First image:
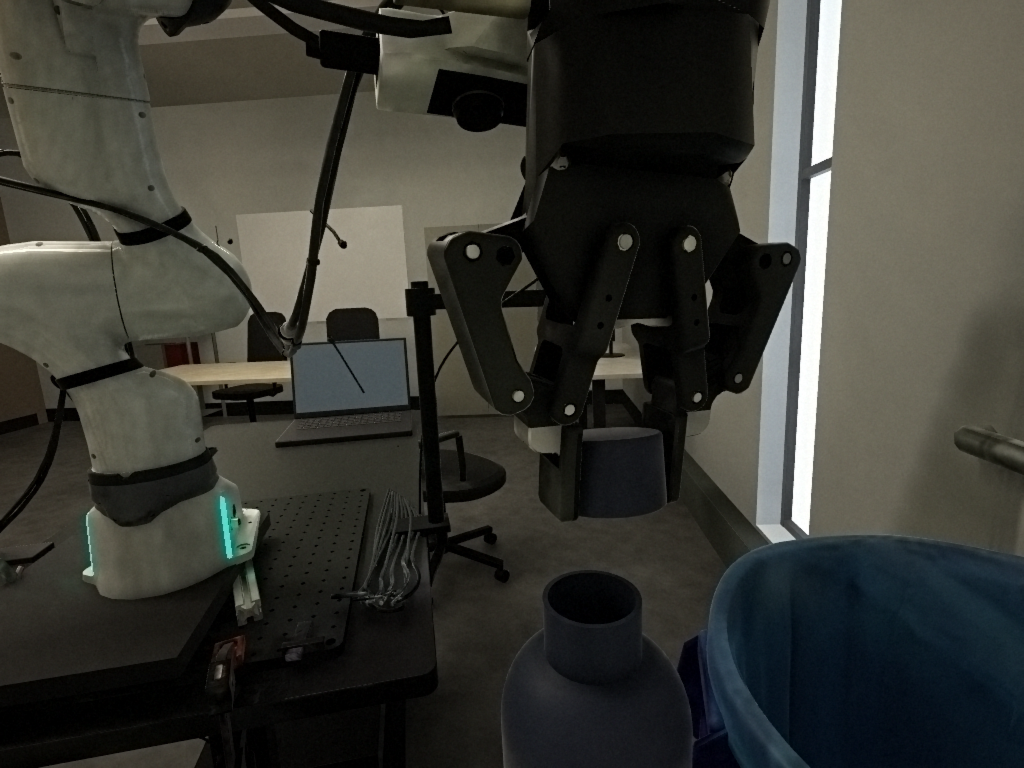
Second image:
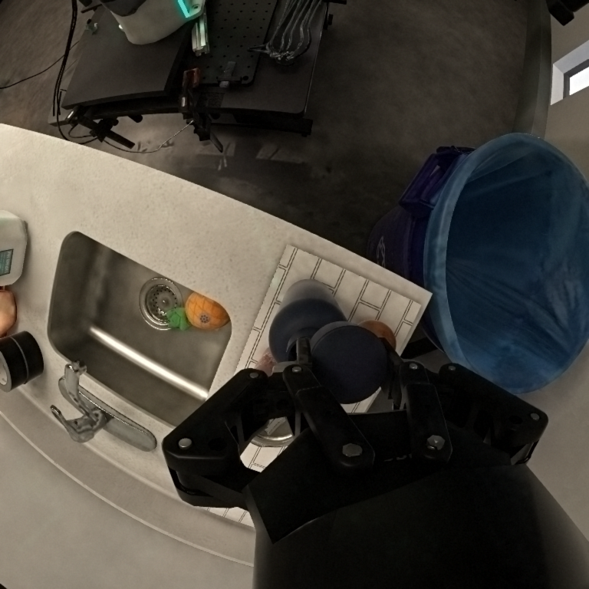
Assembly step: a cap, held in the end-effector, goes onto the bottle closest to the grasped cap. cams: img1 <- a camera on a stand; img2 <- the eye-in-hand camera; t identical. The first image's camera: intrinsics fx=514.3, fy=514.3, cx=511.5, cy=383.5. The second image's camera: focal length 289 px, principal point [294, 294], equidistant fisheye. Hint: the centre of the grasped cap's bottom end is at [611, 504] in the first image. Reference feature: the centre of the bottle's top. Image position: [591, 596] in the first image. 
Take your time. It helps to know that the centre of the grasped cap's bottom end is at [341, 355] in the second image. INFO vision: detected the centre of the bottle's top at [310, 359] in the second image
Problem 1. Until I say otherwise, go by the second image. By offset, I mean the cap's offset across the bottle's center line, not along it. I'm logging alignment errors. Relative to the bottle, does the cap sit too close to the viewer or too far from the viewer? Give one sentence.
It sits too close to the viewer.
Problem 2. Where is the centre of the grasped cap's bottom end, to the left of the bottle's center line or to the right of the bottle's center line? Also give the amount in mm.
19.8 mm right
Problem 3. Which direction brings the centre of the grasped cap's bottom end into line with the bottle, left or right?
Left
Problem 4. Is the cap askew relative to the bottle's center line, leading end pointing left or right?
Left
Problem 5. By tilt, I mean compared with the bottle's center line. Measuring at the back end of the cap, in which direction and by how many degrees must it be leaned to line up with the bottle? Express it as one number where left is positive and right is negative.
+3.5°
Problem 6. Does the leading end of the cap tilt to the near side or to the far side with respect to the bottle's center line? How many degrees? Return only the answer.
8.9° to the far side
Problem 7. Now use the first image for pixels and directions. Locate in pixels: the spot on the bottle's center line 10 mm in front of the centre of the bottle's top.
[590, 571]
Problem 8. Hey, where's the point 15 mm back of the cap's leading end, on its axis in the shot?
[609, 466]
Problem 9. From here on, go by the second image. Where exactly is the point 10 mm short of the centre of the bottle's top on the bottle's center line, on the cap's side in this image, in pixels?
[311, 365]
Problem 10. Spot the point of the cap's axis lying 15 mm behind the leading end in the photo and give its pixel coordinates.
[345, 361]
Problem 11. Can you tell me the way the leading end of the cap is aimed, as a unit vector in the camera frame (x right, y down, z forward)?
[0.01, 0.01, 1.00]
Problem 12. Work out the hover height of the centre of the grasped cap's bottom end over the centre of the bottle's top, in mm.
27.4
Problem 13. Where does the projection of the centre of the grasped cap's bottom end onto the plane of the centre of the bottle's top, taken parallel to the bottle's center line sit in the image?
[336, 341]
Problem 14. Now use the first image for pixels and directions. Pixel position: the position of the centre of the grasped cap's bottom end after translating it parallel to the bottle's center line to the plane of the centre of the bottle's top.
[612, 567]
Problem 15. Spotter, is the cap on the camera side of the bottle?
No
